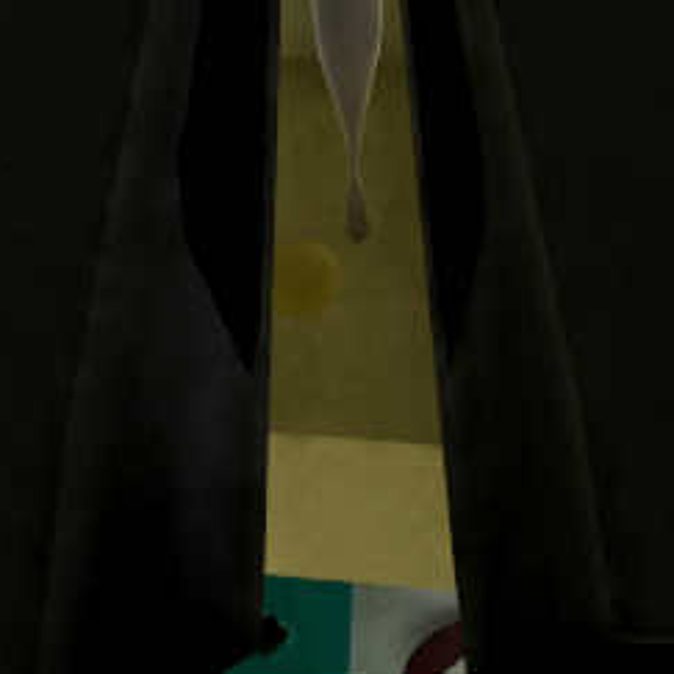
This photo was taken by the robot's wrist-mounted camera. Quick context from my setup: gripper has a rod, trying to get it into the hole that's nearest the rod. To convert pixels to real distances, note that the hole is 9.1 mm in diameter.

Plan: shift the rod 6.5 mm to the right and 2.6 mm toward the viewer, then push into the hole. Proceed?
Not yet. That move goes the wrong way. Tilt the rod's tail end 7° toward the viewer, pivoting on its leading end. Shift the rod 6.5 mm to the left and 2.6 mm toward the viewer. Then push it straight in.
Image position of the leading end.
(357, 241)
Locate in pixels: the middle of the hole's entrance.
(299, 277)
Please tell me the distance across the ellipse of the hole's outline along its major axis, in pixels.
85 px
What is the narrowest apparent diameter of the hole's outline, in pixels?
79 px
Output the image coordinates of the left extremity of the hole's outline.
(257, 279)
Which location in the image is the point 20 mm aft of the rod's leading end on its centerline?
(352, 124)
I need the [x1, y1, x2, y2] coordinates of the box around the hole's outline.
[257, 238, 341, 317]
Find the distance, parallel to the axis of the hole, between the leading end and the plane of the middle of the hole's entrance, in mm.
2.1 mm
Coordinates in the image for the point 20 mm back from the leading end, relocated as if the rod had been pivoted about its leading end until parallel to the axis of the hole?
(354, 144)
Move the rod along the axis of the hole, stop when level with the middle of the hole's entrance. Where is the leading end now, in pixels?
(357, 251)
